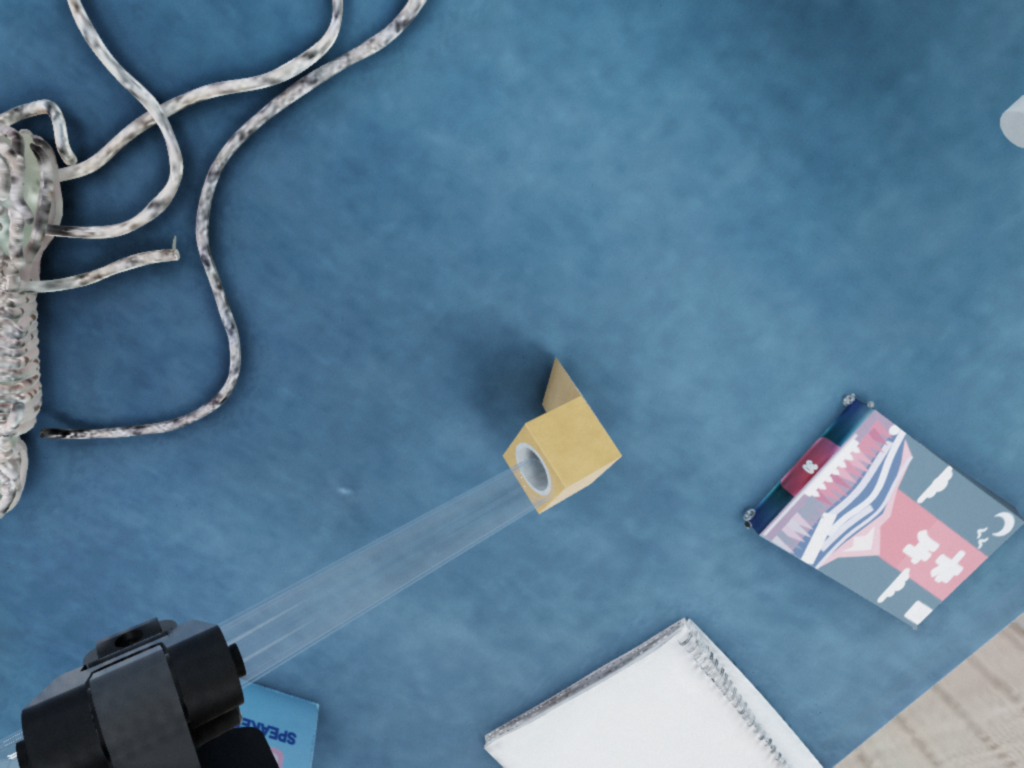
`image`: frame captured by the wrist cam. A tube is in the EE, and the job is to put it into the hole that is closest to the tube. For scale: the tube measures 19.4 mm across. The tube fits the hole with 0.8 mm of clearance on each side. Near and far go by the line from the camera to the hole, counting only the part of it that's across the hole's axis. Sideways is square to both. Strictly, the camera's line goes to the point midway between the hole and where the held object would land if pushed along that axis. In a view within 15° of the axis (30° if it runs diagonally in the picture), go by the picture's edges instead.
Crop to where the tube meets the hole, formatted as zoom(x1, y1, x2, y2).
zoom(380, 400, 630, 650)
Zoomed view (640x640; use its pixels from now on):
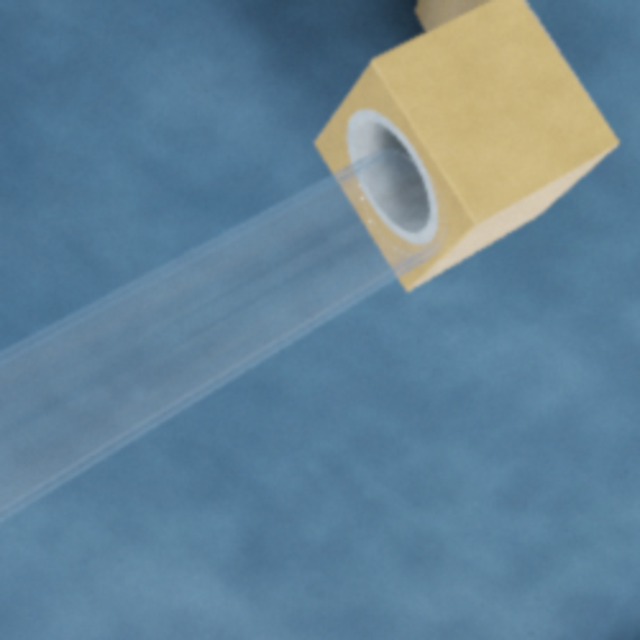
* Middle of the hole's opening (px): (391, 177)
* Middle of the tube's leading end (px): (404, 203)
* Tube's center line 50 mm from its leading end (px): (174, 335)
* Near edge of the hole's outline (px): (415, 163)
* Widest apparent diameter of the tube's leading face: 119 px
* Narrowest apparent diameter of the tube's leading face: 75 px
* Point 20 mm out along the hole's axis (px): (295, 228)
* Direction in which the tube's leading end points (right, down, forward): [0.69, -0.28, 0.66]
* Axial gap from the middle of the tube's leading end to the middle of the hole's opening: 0.0047 m
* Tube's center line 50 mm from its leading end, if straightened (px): (143, 347)
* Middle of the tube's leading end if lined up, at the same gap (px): (369, 188)
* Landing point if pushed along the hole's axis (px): (426, 191)
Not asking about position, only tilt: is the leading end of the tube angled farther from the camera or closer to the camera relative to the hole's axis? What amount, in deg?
Farther, 14 degrees
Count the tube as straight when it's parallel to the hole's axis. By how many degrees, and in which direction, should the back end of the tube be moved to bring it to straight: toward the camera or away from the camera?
14°, away from the camera
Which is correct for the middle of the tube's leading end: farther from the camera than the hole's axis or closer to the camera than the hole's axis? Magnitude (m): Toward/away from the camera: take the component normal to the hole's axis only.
Closer, 0.0090 m
